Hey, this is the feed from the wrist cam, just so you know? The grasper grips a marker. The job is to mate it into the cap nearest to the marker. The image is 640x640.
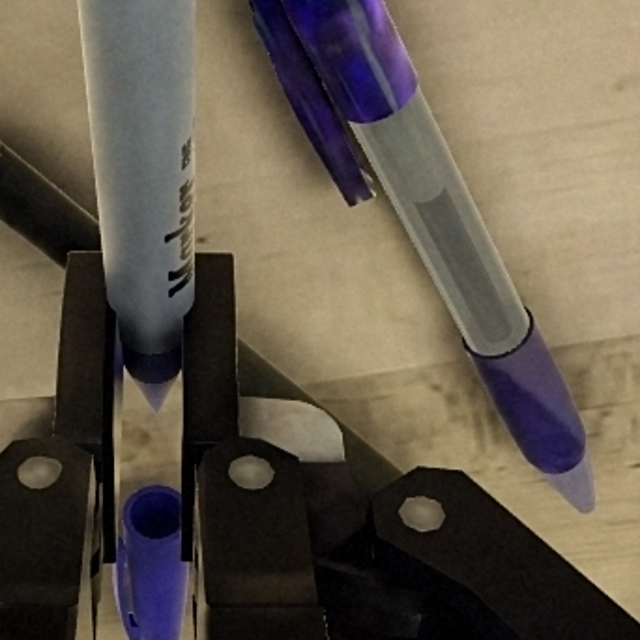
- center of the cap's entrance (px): (156, 514)
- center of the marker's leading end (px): (156, 411)
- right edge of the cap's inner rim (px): (184, 513)
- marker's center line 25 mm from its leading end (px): (153, 339)
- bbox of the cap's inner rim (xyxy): [129, 491, 183, 538]
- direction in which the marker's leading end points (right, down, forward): [-0.06, 0.42, 0.90]
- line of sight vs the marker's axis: 23°
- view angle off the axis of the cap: 29°
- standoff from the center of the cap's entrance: 35 mm
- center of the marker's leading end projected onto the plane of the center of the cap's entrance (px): (158, 524)
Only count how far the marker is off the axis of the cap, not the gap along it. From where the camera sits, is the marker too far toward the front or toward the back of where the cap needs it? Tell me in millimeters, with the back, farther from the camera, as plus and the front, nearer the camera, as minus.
-2 mm
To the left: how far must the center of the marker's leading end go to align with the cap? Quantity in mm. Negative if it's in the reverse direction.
0
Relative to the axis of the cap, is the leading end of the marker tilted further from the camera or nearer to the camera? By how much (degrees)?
further, 10°
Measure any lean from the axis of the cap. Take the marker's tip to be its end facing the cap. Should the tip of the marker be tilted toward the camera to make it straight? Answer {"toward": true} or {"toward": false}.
{"toward": true}
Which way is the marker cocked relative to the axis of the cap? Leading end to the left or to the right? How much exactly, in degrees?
right, 1°
